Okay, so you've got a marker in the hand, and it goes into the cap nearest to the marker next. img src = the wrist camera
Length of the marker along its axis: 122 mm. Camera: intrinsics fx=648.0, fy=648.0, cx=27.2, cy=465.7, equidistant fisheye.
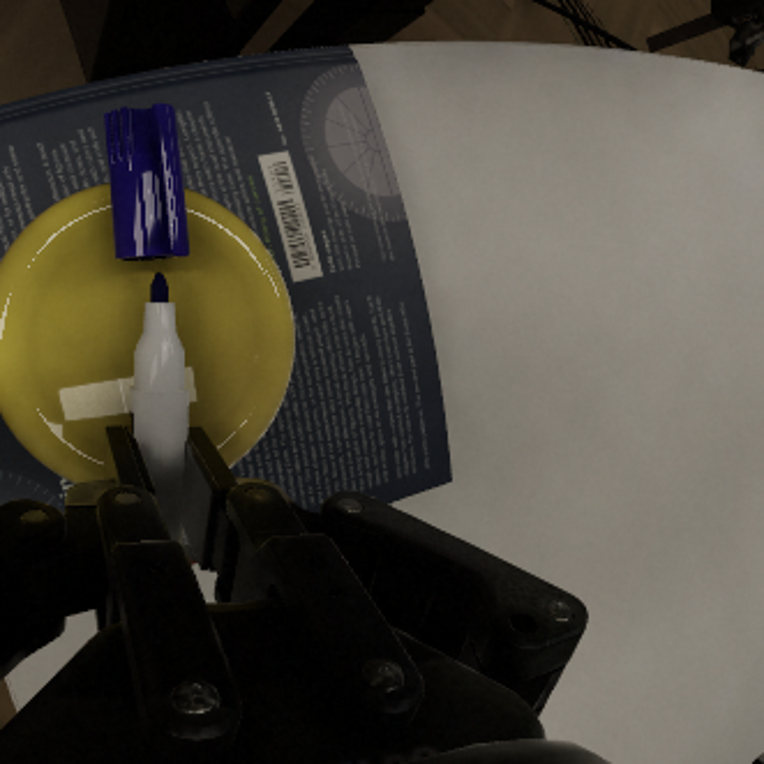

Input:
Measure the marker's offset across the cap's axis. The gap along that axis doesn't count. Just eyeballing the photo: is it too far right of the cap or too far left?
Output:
It's too far right.

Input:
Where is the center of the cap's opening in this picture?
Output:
(146,258)

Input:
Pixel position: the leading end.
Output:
(159,272)

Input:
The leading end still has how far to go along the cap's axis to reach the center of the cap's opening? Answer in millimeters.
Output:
3.7 mm

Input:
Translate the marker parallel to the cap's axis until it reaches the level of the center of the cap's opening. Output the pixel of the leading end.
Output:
(158,257)

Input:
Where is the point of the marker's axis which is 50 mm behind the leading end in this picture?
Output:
(157,472)

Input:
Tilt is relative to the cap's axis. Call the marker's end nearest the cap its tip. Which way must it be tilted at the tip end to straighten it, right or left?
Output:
left

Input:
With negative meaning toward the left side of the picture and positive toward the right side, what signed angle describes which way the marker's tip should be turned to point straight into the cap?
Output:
-3°

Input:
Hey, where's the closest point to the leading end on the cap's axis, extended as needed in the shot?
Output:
(147,273)
